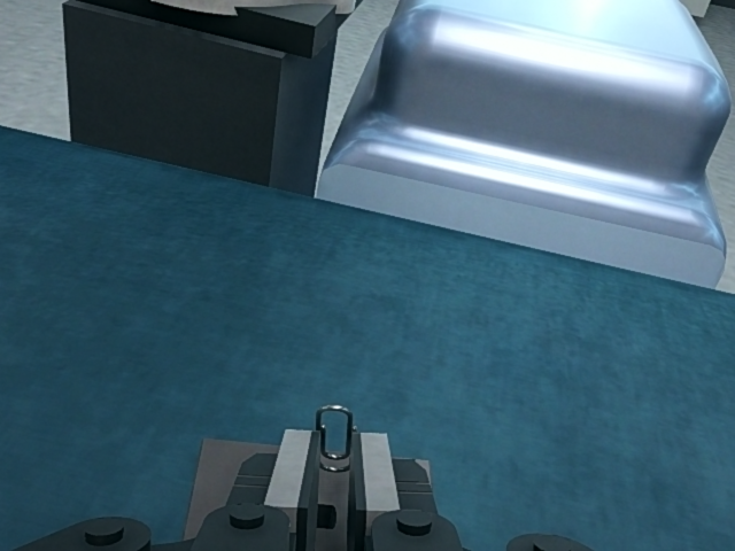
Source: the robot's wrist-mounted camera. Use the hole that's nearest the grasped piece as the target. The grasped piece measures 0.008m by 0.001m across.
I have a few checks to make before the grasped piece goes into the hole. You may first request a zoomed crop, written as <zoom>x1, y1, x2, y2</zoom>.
<zoom>220, 310, 450, 540</zoom>
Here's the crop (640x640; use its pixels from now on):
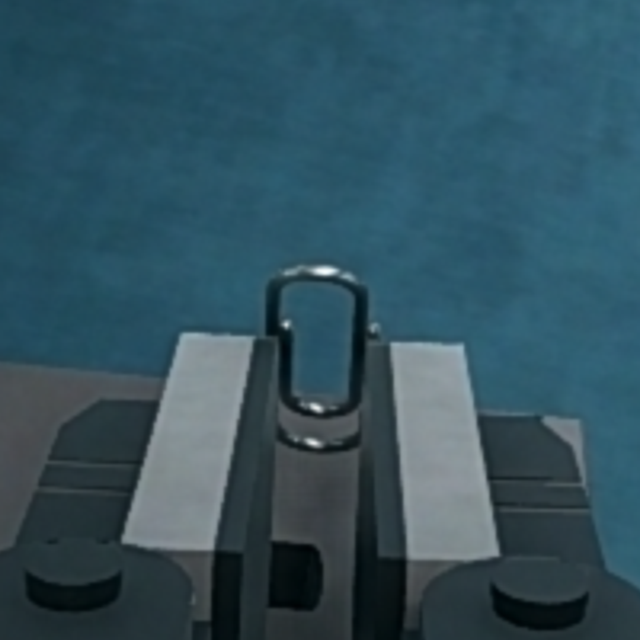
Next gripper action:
Swing the grasped piece's tail end 5 deg right and 17 deg away from the camera, pivoting on its leading end. Turn it 3 deg counterclockwise, as seen from its tail end. Shift the grasped piece 4.2 mm left and 9.9 mm toward the camera. Then guide it straight in.
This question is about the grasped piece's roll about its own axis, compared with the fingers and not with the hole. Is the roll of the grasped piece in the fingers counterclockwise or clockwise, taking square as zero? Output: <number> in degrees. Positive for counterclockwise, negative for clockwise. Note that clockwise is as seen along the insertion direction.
-2
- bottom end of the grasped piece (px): (318, 448)
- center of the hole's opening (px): (236, 570)
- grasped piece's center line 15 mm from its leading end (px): (320, 360)
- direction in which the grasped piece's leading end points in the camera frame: [-0.04, 0.61, 0.79]
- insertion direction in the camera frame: [-0.16, 0.80, 0.58]
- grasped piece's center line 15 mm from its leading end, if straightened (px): (346, 313)
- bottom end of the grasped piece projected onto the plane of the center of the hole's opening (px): (312, 476)
